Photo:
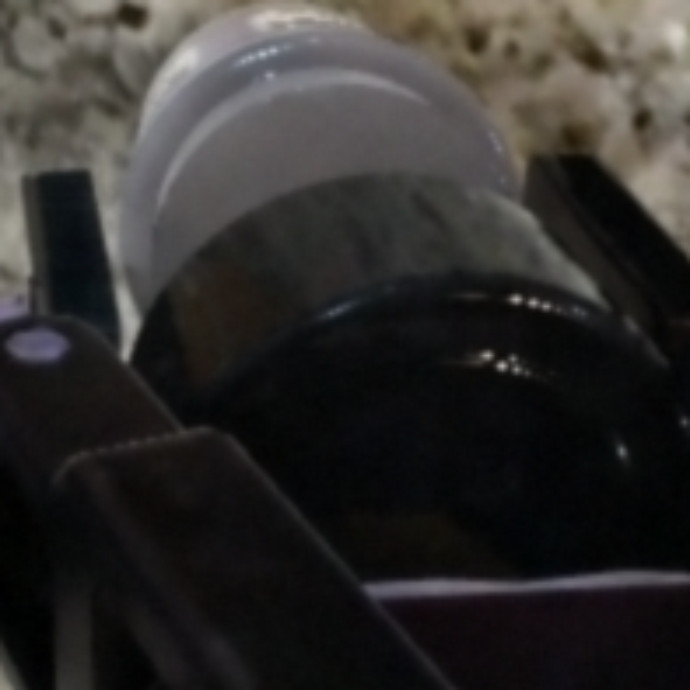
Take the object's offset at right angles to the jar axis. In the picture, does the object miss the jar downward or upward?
It misses downward in the picture.

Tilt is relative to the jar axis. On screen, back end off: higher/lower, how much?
Lower, 12.6°

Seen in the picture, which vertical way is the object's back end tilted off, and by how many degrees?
Down, 12.6°

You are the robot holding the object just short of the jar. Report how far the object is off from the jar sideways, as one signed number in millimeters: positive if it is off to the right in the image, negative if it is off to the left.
+0.7 mm

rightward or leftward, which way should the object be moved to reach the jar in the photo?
leftward

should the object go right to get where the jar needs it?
no

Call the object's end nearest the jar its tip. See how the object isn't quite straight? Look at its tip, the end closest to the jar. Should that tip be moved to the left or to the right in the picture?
Right

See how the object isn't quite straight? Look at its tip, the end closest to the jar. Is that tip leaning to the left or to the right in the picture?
Left

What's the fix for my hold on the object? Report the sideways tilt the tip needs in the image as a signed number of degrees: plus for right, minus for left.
8.1°
